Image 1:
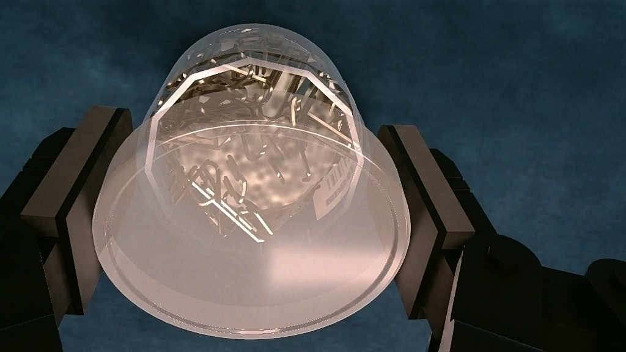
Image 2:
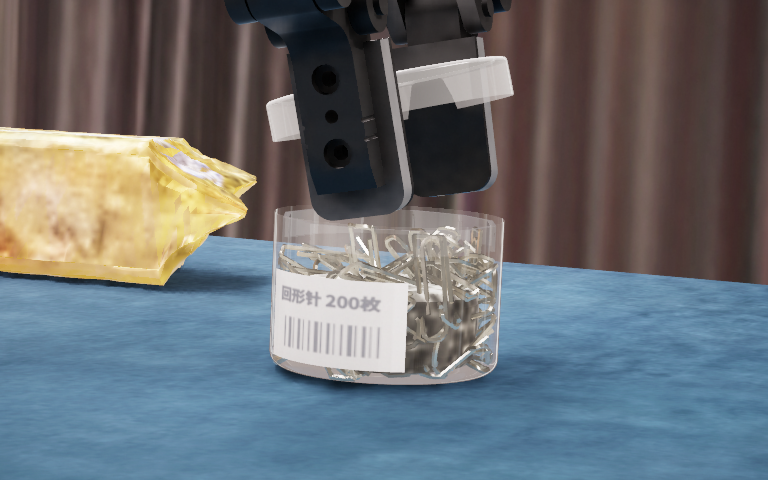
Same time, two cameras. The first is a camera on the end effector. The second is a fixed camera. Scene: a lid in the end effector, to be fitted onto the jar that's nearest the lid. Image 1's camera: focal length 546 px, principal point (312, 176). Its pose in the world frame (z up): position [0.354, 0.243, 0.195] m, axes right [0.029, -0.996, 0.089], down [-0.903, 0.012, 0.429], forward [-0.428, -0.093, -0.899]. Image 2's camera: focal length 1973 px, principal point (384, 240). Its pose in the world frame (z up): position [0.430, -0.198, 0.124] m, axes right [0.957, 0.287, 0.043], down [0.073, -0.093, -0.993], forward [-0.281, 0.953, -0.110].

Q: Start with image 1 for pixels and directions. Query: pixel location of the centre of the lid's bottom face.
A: (256, 216)
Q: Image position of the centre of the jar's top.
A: (256, 166)
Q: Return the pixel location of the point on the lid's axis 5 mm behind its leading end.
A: (256, 235)
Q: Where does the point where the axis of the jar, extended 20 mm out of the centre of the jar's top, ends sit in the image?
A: (255, 207)
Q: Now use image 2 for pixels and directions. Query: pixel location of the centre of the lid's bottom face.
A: (393, 118)
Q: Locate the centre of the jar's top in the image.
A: (389, 218)
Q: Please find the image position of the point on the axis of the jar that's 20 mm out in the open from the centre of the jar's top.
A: (393, 133)
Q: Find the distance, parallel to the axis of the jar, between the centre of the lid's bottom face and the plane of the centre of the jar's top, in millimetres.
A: 24 mm
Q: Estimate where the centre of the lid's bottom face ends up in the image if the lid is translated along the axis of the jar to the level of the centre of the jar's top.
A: (388, 218)
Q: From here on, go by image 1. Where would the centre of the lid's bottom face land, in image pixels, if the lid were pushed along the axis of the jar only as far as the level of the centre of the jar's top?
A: (256, 166)
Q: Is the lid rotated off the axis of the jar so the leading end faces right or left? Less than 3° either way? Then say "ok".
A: ok
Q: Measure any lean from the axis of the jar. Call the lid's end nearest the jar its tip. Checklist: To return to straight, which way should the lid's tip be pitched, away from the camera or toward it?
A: The tip should be pitched 14° away from the camera.
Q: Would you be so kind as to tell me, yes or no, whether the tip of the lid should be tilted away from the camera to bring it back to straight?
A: Yes
